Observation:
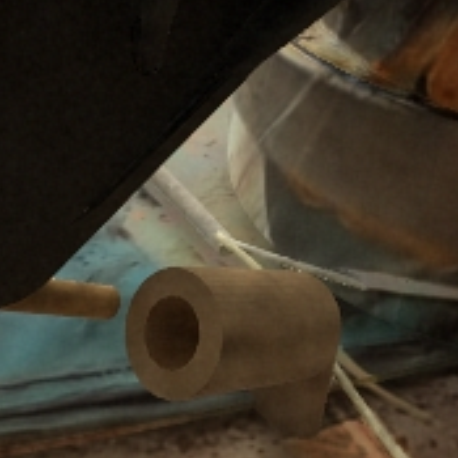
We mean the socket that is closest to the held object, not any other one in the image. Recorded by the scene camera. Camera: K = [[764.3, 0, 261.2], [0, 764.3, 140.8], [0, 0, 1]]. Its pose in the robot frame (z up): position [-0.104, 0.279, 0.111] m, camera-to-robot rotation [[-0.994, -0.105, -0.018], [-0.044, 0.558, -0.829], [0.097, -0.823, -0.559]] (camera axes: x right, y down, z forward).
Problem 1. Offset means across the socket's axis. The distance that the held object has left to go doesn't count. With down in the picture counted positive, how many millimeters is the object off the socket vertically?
-4.2 mm
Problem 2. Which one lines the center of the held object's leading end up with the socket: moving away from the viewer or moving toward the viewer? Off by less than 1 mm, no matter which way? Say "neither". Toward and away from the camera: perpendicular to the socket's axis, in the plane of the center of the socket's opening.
Toward
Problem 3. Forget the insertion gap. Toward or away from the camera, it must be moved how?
Toward the camera
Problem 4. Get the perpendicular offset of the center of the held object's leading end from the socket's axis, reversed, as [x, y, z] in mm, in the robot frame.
[-8.3, 6.3, 2.2]
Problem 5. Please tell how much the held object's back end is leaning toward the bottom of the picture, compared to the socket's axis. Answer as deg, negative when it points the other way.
-5
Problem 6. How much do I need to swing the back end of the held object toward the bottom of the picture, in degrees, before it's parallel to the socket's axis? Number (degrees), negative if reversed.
5
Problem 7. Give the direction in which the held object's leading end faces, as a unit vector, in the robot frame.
[-0.62, -0.53, -0.58]
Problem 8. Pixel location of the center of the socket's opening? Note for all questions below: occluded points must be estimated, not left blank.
(171, 332)
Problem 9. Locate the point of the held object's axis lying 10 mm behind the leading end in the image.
(50, 296)
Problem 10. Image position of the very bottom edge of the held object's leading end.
(107, 320)
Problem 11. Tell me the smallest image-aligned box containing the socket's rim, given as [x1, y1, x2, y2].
[144, 295, 199, 370]
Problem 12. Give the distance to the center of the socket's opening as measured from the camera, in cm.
10.3 cm
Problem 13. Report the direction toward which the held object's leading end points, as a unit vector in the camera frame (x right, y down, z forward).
[0.58, 0.24, 0.77]
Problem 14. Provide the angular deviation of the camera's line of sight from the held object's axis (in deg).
47 degrees
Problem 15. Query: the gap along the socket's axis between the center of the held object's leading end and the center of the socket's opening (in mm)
1.6 mm
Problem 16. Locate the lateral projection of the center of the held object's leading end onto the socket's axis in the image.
(162, 333)
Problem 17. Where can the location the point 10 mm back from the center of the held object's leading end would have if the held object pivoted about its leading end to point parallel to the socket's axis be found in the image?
(50, 303)
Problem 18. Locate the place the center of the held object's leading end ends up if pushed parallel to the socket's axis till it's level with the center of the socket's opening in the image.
(117, 302)
